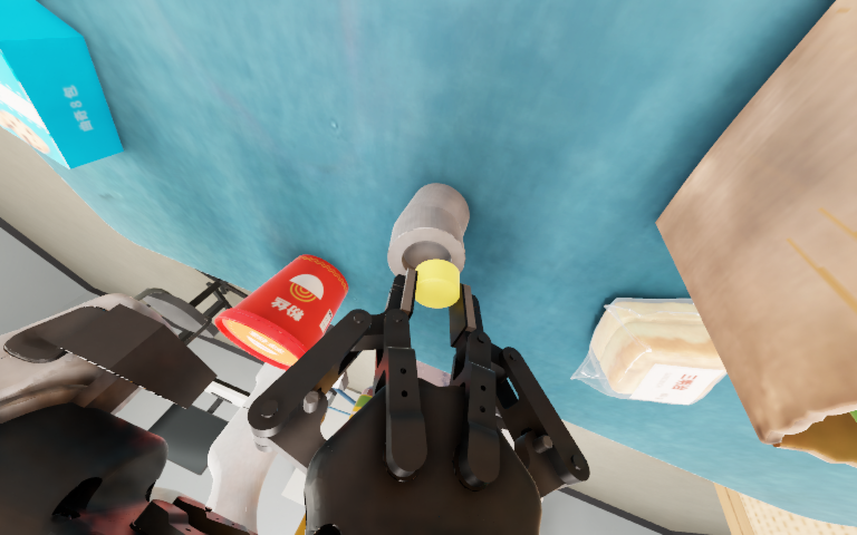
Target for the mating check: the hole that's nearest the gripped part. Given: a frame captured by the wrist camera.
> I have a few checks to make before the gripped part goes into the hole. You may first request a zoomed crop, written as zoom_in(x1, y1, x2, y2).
zoom_in(380, 230, 500, 350)
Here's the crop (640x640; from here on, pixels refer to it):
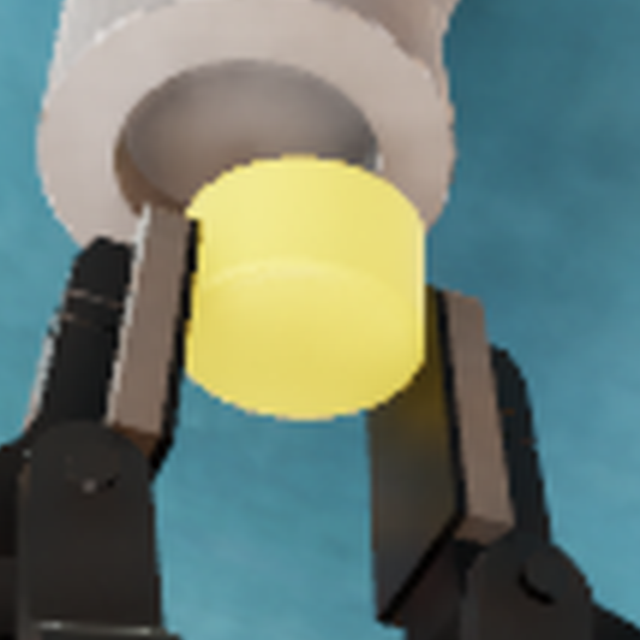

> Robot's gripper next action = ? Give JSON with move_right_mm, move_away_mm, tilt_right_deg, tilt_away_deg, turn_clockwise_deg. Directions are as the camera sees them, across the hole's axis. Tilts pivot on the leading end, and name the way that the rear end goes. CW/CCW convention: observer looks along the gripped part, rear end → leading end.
{"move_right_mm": -7.5, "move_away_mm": 1.9, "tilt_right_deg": 3, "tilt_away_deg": -5, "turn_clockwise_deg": 0}
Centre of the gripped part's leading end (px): [303, 242]
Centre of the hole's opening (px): [246, 167]
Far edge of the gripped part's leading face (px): [302, 318]
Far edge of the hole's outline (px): [248, 262]
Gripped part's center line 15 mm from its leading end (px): [297, 334]
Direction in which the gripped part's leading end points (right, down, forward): [0.07, -0.72, 0.69]
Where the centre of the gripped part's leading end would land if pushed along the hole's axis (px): [300, 156]
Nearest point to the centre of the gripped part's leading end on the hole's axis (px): [244, 253]
